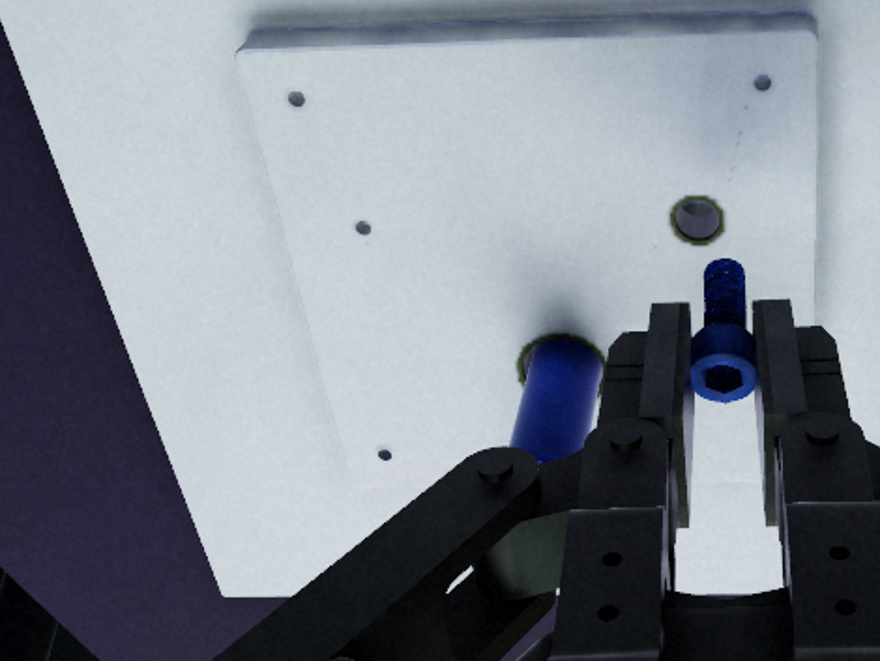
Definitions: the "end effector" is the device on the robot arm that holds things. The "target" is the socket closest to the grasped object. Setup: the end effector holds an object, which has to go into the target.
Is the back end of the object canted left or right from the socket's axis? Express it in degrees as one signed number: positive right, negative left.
1
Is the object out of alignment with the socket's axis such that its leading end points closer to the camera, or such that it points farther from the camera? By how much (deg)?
10° closer
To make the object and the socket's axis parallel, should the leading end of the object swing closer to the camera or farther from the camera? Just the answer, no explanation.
farther
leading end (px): (724, 271)
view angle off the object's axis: 41°
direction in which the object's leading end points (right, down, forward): [0.03, -0.70, 0.71]
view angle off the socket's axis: 29°
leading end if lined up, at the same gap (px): (695, 272)
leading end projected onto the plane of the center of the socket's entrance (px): (725, 220)
